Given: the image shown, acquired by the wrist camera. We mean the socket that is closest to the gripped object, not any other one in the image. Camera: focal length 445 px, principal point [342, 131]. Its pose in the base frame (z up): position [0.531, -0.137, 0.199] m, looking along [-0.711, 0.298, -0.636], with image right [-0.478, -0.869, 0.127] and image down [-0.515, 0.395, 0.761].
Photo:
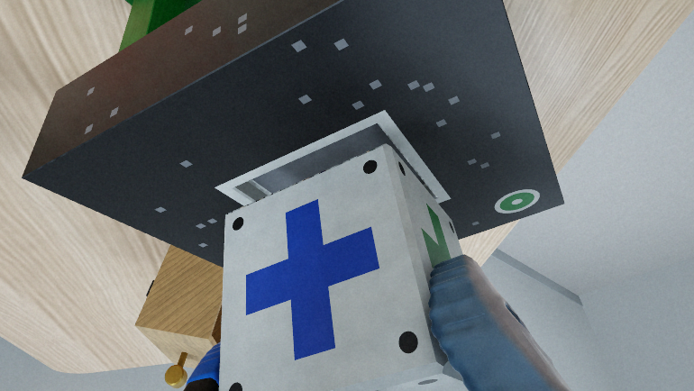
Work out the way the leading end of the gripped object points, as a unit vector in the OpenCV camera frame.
[-0.14, -0.76, 0.64]
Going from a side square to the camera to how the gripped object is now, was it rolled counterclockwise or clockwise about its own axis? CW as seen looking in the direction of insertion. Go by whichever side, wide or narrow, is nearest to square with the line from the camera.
counterclockwise
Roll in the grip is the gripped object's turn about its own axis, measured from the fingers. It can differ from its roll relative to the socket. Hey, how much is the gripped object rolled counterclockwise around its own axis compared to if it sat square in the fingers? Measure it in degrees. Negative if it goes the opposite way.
-1.5
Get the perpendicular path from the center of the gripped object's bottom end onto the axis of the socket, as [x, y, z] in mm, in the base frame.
[-14.1, 6.5, 0.0]
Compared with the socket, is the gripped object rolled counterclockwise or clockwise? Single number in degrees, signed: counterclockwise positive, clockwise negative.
0.2
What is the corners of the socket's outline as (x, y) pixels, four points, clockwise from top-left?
[233, 188], [377, 123], [436, 198], [317, 242]
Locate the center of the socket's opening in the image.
[342, 193]
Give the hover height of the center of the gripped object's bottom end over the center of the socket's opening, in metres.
0.0167 m
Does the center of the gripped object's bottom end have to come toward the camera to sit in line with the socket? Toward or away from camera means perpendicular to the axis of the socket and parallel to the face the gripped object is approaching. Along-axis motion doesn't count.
no
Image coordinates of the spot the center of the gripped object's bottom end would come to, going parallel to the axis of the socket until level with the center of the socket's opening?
[338, 167]
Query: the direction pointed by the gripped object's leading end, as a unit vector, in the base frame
[0.00, 0.01, -1.00]
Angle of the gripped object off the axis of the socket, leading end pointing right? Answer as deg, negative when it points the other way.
-0.5
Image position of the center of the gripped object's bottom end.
[345, 215]
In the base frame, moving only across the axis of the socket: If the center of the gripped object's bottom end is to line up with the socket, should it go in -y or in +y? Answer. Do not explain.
+y
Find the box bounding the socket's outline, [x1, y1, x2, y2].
[233, 123, 436, 242]
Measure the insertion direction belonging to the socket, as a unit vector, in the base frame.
[0.00, 0.00, -1.00]
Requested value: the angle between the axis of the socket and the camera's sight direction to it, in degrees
58.3°
